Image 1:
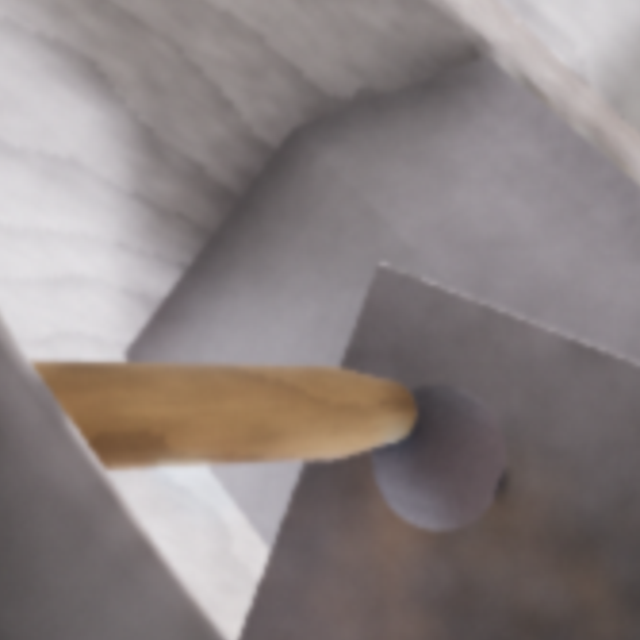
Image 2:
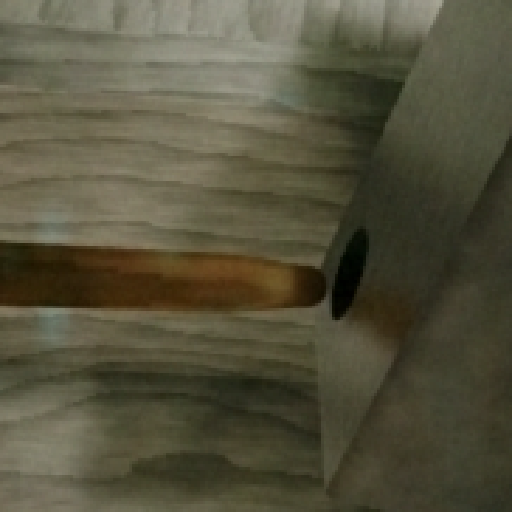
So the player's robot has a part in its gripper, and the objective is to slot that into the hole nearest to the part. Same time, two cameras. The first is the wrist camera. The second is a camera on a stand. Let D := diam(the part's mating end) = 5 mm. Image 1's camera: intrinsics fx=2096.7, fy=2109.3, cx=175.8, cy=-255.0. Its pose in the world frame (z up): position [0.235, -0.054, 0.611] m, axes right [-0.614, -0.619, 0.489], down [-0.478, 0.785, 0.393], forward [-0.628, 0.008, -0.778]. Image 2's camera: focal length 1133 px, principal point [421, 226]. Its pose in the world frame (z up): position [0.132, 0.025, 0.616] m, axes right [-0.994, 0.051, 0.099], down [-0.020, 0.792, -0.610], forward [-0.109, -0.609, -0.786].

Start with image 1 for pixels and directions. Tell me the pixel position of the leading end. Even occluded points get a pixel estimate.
[400, 411]
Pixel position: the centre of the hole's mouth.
[438, 456]
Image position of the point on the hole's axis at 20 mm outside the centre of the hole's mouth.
[339, 413]
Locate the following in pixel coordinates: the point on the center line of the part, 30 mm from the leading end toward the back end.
[108, 415]
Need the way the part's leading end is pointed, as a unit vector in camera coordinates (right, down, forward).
[0.55, 0.24, 0.80]
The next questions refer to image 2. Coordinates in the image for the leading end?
[326, 287]
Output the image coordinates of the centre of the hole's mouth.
[349, 273]
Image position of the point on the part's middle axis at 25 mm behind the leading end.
[19, 274]
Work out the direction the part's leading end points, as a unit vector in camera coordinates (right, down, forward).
[0.92, 0.06, 0.39]
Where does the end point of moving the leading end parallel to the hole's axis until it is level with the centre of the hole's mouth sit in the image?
[335, 289]
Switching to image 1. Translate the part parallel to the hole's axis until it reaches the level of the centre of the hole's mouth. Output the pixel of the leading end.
[403, 413]
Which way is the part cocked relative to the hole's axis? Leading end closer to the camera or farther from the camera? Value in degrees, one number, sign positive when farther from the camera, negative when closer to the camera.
-9
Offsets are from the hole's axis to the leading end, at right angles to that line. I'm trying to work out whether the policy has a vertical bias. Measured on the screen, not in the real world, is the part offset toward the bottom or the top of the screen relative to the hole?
Top
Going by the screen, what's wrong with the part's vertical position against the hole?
It's high
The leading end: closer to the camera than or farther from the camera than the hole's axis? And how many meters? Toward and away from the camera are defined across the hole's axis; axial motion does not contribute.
farther, 0.0029 m
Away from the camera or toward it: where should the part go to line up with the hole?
Toward it
